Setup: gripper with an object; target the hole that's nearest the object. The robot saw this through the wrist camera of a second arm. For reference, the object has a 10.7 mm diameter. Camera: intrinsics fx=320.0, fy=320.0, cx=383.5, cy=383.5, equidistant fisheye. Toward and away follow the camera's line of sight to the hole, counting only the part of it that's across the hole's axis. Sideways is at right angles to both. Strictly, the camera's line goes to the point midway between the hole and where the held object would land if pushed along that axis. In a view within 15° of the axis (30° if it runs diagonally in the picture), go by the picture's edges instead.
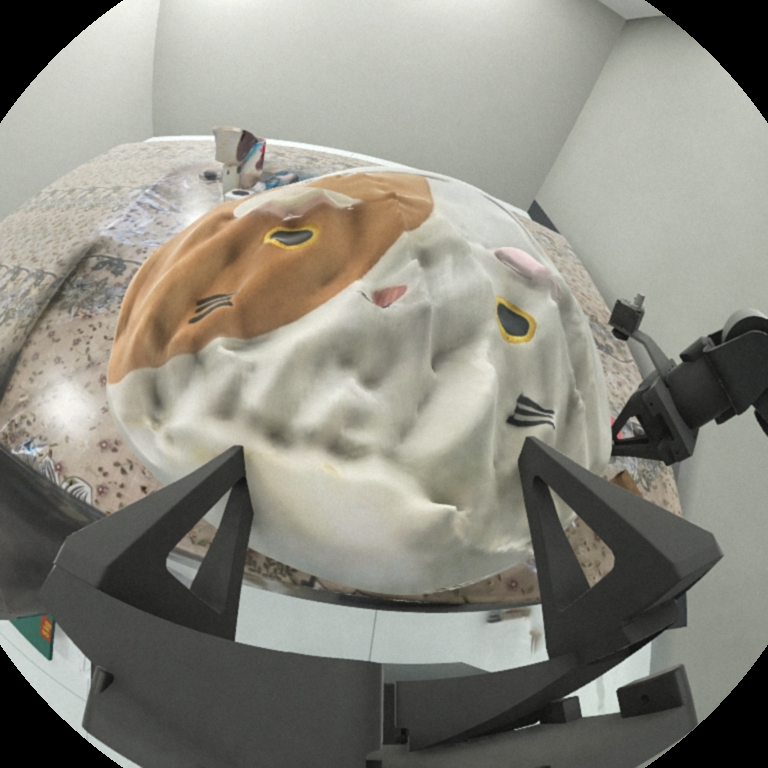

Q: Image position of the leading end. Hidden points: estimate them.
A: (611, 462)
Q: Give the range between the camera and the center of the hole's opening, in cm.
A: 36.8 cm
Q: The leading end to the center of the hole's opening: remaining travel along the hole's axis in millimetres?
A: 16.8 mm
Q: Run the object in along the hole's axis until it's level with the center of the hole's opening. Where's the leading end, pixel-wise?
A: (619, 474)
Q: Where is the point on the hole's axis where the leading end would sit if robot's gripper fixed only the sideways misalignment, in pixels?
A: (611, 461)
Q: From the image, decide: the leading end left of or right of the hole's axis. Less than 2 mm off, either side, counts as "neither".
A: neither
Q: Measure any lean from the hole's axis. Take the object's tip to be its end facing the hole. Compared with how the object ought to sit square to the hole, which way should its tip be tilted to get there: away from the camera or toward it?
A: Toward it
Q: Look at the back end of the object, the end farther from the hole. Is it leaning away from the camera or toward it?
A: Toward it
